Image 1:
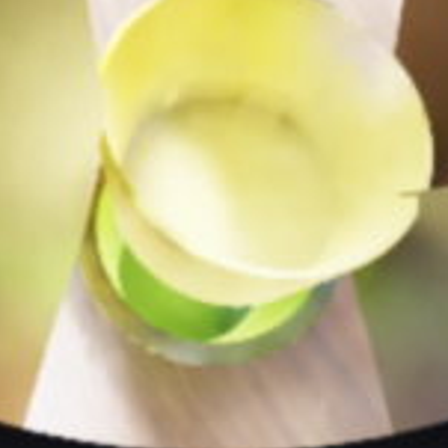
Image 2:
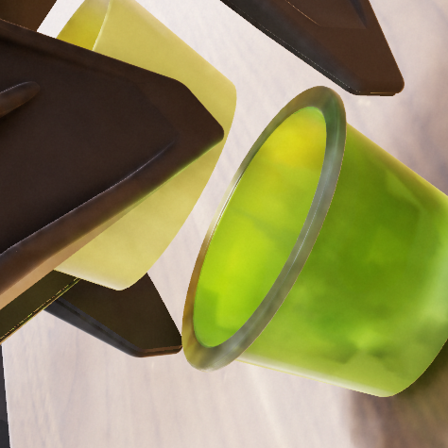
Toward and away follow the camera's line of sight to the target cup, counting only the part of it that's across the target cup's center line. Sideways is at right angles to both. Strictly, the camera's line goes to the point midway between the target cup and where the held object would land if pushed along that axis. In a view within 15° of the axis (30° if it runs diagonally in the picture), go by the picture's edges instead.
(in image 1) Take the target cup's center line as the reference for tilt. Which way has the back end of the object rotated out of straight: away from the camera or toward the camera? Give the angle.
Away from the camera, 4.1°
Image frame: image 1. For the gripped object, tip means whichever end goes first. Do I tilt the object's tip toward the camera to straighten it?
No.
